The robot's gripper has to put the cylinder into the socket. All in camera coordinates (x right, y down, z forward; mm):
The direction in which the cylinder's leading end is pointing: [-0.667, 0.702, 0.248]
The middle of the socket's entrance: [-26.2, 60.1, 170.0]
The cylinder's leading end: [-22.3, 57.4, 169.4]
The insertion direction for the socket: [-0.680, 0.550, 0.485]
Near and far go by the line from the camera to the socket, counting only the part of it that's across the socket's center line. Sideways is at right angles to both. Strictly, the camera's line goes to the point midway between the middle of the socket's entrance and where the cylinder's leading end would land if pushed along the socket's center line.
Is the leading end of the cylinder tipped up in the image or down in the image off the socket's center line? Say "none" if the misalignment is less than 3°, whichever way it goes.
Down
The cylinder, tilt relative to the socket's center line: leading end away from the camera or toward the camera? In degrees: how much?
Toward, 12.4°
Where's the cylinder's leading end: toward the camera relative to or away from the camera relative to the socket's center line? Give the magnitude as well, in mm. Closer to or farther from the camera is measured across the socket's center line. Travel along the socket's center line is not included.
Away, 1.7 mm
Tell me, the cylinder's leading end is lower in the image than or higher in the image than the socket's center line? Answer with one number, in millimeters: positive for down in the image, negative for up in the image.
-0.1
